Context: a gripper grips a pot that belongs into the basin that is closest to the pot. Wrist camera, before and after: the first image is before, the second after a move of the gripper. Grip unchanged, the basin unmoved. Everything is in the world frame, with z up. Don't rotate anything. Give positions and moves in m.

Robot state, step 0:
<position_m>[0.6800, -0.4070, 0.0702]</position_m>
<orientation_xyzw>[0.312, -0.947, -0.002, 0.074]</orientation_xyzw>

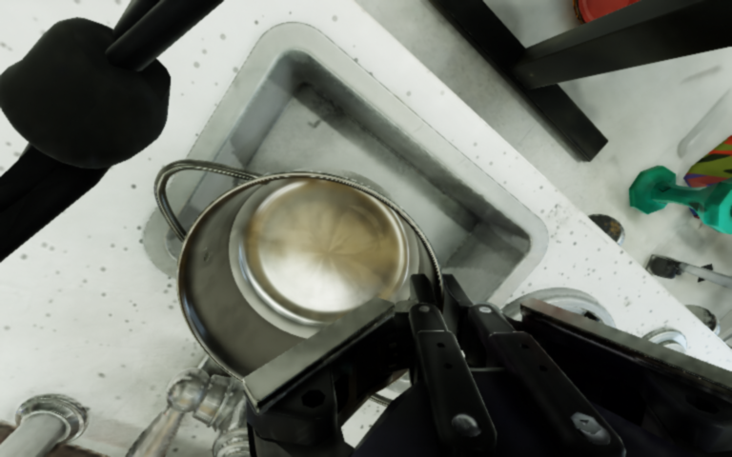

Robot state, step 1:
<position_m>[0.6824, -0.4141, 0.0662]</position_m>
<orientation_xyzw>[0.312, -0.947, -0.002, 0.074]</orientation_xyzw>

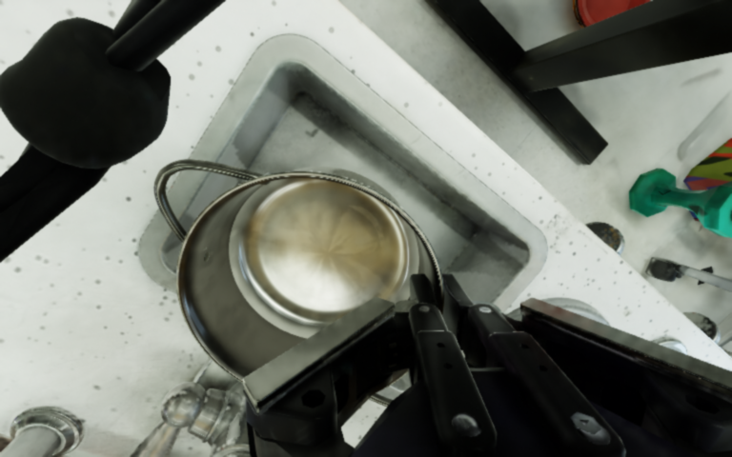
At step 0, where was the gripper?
[0.6800, -0.4070, 0.0702]
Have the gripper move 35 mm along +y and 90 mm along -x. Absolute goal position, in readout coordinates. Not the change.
[0.5924, -0.3791, 0.0662]
